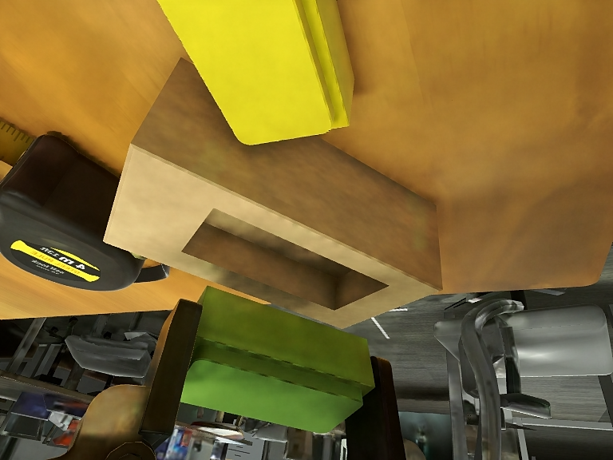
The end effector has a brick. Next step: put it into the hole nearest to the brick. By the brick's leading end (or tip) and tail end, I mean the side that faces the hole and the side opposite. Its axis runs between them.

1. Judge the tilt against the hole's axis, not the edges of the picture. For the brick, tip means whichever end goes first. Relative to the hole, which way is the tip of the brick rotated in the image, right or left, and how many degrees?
Left, 7 degrees

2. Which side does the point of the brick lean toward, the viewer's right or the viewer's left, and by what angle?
The viewer's left, 7°

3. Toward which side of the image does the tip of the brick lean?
Left

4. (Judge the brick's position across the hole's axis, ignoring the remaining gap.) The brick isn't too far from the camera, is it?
Yes, it is.

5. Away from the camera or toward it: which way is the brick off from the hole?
away

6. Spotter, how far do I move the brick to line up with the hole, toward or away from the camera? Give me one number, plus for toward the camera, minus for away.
+25.2 mm

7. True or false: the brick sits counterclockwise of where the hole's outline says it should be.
True.

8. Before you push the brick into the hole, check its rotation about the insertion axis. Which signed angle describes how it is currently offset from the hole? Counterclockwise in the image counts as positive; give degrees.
+3°

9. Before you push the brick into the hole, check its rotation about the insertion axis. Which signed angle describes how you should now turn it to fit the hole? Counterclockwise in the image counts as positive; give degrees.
-3°

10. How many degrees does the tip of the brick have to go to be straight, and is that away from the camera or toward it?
18°, toward the camera

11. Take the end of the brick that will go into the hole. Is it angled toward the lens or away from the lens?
Away from the lens

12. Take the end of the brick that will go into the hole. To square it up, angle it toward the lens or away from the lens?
Toward the lens
